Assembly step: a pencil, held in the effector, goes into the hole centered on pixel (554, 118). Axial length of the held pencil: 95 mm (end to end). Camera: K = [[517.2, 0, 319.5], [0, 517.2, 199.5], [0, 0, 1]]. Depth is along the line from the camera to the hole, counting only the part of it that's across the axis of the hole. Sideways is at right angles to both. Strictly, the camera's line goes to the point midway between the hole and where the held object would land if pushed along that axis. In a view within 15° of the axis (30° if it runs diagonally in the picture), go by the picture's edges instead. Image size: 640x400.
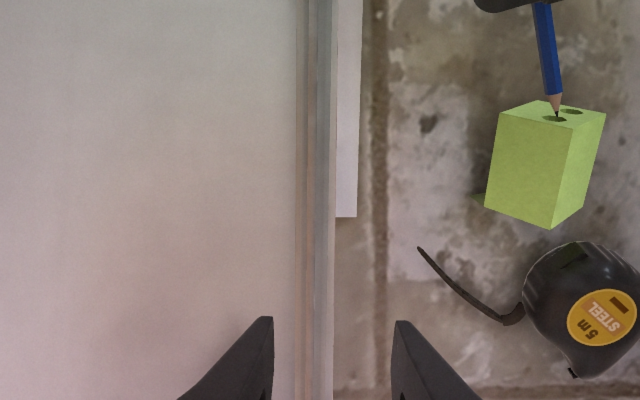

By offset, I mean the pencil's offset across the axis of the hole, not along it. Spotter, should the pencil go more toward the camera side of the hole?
No
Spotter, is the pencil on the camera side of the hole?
Yes
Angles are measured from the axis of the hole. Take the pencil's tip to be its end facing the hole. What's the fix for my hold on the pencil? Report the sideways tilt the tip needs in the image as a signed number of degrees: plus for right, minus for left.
-18.4°
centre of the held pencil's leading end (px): (557, 117)
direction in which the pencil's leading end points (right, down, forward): [0.27, 0.92, 0.29]
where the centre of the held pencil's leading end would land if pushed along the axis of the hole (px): (556, 122)
